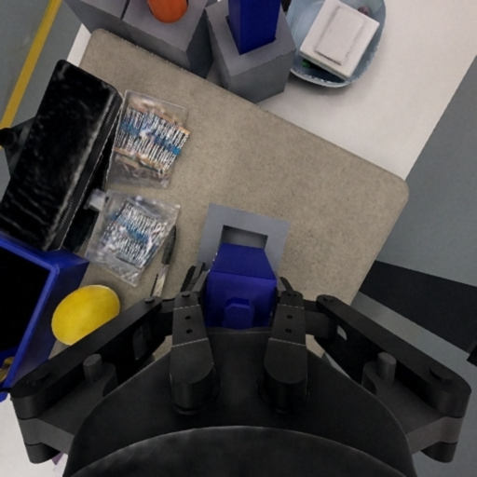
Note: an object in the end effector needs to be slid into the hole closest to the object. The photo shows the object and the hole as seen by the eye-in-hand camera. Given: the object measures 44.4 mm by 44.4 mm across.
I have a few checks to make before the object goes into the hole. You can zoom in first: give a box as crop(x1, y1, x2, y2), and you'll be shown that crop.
crop(150, 200, 310, 360)
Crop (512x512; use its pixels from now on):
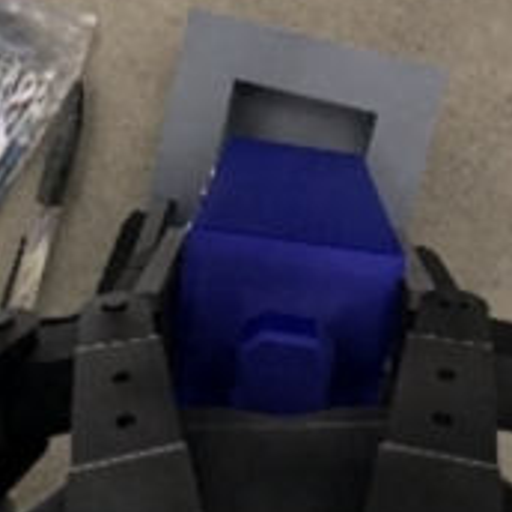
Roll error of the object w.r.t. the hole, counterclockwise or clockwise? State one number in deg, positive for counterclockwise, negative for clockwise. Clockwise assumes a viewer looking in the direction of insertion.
5
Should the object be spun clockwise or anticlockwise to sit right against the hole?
clockwise
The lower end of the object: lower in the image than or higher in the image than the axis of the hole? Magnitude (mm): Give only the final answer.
lower, 13.2 mm
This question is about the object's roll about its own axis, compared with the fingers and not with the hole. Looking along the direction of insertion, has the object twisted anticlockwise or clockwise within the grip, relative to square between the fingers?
clockwise
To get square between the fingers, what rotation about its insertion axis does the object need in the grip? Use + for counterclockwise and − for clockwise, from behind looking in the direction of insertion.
9°
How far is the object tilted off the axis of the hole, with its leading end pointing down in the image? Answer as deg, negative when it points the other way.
-8
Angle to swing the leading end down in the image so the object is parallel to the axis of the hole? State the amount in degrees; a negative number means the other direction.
8
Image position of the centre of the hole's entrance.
(288, 167)
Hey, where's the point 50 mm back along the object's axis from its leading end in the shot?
(284, 279)
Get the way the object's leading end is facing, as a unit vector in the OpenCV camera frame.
[0.02, -0.21, 0.98]
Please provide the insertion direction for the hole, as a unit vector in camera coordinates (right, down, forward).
[0.02, -0.07, 1.00]
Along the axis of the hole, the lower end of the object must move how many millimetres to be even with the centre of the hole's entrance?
Hard to tell when looking along the axis: roughly 0 to 17 mm. A side view would help.
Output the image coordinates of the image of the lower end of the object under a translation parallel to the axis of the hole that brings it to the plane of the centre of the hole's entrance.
(286, 206)
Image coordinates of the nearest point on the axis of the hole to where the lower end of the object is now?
(288, 169)
